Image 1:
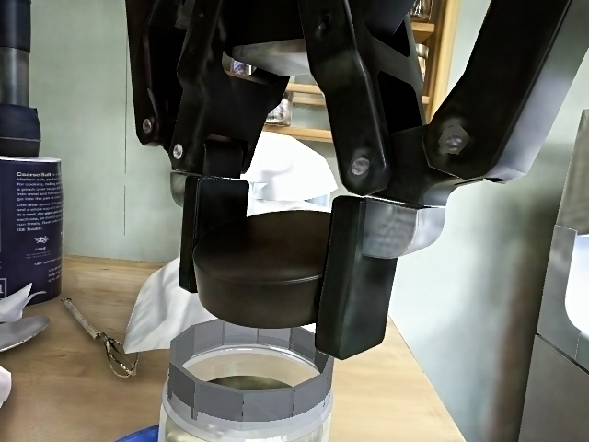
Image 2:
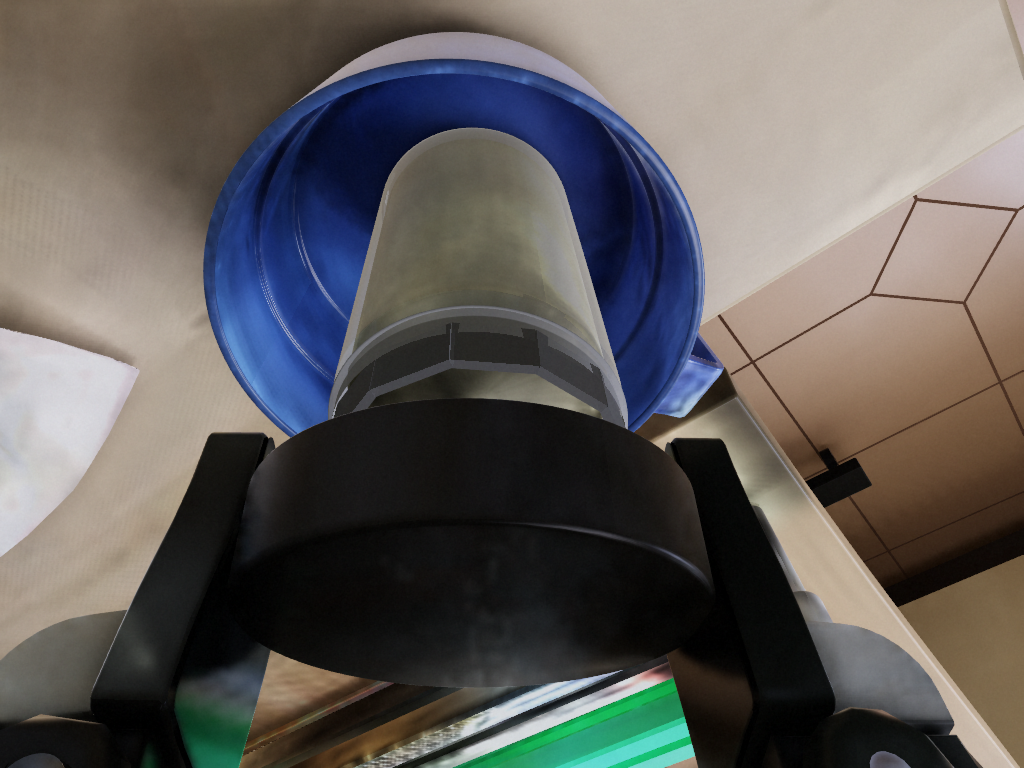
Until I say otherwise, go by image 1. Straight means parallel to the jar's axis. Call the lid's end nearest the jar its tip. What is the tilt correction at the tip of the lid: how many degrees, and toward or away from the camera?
11° toward the camera

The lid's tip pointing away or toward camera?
away

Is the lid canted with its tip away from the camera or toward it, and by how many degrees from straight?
Tip away from the camera, 11°

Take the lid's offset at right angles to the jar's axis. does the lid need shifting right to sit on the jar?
no

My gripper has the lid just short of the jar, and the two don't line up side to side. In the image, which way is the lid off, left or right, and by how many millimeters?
Right, 7 mm

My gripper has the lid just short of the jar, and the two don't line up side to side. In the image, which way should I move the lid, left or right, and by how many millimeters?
Left, 7 mm

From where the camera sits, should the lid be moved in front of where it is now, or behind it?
in front

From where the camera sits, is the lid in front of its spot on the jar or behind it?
behind

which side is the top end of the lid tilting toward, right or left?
left

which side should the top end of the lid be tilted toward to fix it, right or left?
right

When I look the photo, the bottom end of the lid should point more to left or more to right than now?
left
